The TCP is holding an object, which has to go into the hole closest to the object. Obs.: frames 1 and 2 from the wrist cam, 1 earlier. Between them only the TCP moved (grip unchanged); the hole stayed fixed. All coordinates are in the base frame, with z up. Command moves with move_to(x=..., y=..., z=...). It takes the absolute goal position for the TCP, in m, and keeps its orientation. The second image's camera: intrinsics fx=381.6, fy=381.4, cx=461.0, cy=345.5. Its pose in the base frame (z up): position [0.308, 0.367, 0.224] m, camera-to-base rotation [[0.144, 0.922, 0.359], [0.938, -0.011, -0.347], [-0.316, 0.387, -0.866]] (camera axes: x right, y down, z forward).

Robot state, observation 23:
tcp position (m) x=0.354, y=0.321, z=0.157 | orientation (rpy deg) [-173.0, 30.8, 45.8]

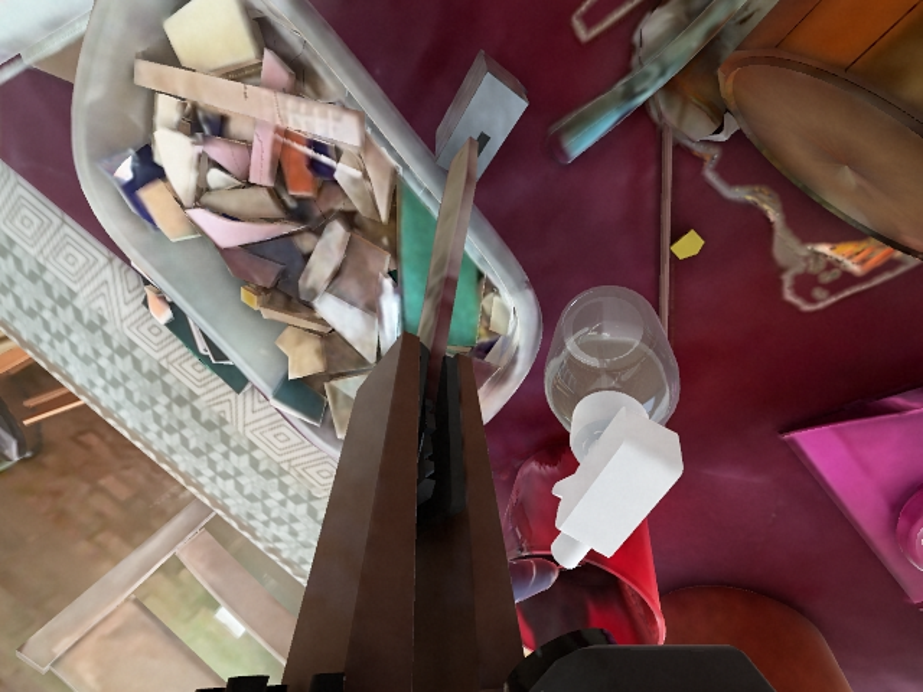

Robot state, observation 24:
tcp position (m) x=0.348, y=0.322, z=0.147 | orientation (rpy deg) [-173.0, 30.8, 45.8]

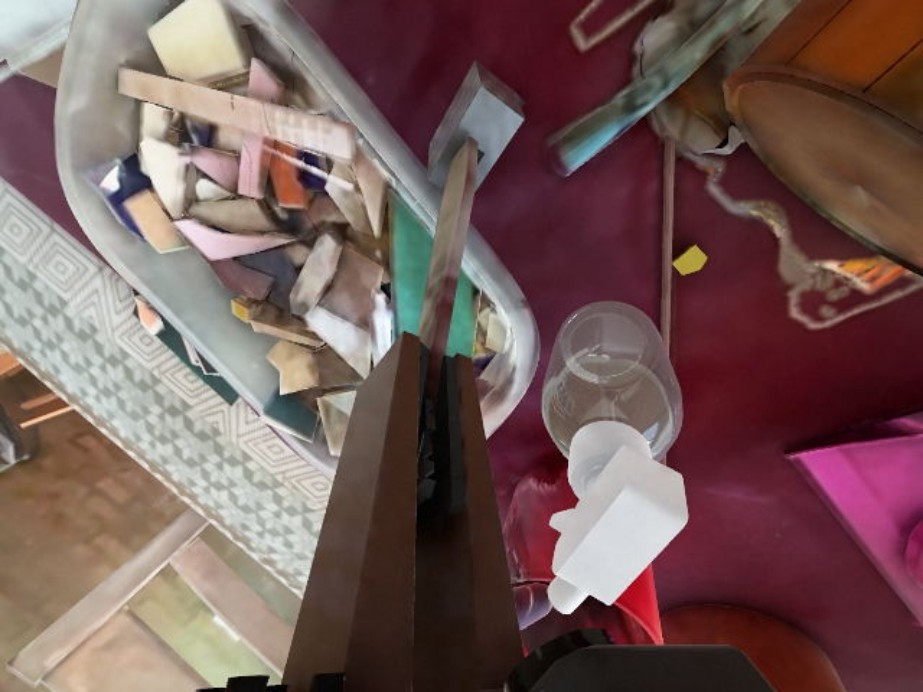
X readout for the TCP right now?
0.348 m

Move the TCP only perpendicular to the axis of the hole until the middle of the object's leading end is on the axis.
move_to(x=0.354, y=0.322, z=0.144)
